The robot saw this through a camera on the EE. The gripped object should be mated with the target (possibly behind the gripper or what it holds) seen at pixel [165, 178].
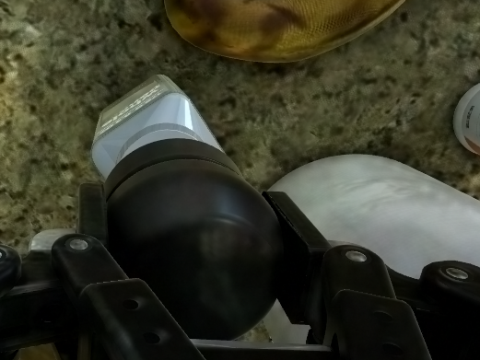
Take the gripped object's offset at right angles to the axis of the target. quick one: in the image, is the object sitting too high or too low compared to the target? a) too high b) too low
a

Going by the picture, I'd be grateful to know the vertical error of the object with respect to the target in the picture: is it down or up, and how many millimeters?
Up, 6.8 mm

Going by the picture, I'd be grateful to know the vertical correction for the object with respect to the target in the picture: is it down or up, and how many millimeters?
Down, 6.8 mm

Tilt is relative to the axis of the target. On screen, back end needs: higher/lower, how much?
Higher, 13°

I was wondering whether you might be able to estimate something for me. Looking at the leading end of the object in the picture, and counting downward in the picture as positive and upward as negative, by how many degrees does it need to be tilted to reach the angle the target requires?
+13°

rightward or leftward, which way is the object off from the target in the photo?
leftward

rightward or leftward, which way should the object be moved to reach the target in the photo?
rightward

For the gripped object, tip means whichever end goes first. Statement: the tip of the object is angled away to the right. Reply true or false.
false
